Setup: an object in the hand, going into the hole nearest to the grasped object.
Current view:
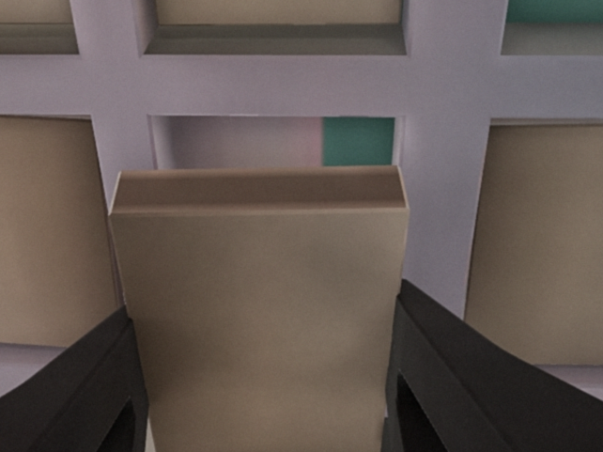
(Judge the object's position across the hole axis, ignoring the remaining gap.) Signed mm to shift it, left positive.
-2 mm
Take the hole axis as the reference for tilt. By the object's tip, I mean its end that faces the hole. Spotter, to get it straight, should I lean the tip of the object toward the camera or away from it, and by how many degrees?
Away from the camera, 4°
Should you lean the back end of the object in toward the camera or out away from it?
toward
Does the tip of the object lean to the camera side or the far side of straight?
It leans to the camera side, by 4°.
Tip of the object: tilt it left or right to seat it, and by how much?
Right by 5°
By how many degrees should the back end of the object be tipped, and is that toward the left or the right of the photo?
5°, toward the left.
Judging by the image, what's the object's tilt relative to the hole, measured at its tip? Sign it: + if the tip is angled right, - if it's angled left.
-5°
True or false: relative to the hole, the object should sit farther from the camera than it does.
True
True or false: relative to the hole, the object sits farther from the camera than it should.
False
